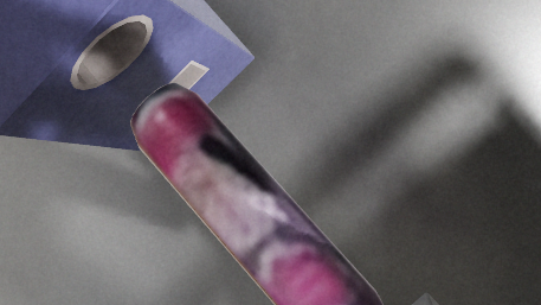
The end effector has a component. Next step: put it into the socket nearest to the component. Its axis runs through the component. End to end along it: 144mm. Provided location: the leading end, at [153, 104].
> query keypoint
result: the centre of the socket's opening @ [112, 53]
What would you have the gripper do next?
It's lined up and straight, so guide it straight in.

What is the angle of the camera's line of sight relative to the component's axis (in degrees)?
69

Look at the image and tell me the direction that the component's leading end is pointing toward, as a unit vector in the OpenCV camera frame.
[-0.65, -0.73, 0.21]

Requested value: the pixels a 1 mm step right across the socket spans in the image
4.7

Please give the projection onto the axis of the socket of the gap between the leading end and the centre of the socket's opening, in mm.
14.8

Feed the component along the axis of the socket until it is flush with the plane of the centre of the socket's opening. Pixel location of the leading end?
[112, 54]
